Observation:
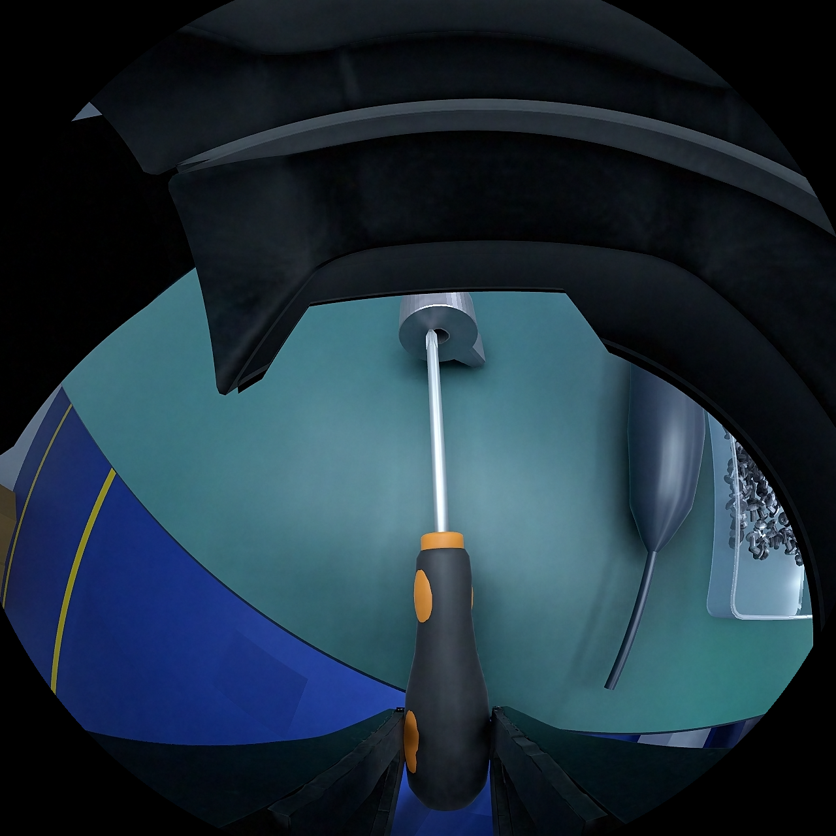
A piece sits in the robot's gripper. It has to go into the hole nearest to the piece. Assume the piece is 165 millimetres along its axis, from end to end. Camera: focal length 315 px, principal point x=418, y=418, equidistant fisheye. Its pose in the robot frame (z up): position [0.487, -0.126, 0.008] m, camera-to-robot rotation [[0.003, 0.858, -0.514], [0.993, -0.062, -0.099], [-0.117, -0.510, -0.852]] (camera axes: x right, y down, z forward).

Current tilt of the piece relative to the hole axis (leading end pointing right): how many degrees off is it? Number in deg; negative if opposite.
-0.8
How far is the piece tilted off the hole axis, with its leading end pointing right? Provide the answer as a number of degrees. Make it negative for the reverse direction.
-0.8
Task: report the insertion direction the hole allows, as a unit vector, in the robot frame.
[-1.00, 0.00, 0.00]
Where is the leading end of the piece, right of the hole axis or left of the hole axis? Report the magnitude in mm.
left, 2.9 mm
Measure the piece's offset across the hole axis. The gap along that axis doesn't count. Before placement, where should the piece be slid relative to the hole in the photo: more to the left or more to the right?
It should be slid more to the right.
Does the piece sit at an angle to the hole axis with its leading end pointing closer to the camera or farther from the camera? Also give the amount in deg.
farther, 0.6°
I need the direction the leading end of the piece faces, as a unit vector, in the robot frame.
[-1.00, -0.02, -0.01]
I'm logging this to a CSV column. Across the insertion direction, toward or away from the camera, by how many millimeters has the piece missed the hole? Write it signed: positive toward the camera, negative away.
4.1
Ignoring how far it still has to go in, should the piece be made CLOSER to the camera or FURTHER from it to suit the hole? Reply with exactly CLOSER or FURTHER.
FURTHER
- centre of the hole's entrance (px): x=438, y=336
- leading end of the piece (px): x=431, y=330
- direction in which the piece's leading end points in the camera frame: [-0.02, -0.85, 0.52]
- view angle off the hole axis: 44.3°
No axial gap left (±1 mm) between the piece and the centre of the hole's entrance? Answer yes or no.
yes
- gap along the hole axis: 0.5 mm
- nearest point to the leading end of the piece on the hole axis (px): x=438, y=337
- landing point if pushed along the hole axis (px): x=430, y=329
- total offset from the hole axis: 5.0 mm
